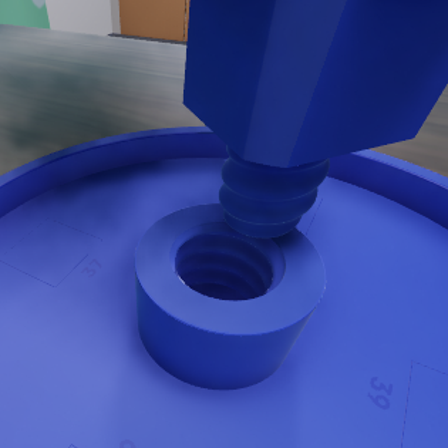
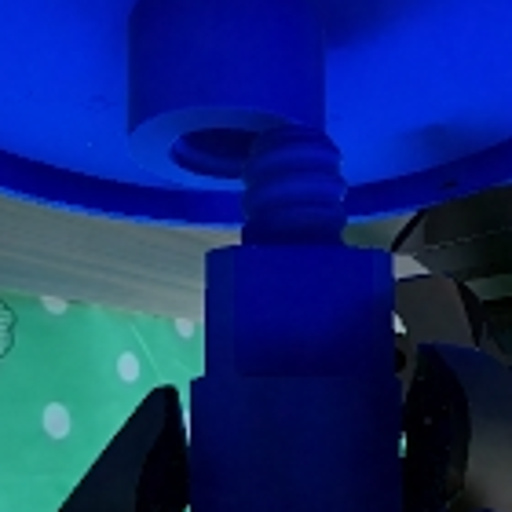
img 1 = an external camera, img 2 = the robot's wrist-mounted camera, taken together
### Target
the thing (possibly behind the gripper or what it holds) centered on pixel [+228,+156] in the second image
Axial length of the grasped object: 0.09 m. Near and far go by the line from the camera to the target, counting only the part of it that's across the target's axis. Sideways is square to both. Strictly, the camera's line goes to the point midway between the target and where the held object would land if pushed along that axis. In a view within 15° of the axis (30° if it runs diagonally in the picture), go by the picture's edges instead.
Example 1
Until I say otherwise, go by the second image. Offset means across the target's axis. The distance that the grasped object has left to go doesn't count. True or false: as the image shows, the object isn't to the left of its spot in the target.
True
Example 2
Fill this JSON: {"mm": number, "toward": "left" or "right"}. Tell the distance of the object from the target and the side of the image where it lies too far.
{"mm": 14, "toward": "right"}
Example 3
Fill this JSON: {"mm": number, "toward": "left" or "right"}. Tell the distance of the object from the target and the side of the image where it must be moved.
{"mm": 14, "toward": "left"}
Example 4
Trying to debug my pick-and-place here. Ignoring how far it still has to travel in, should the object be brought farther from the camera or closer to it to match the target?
Farther
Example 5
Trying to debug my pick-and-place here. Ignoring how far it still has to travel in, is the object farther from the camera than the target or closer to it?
Closer
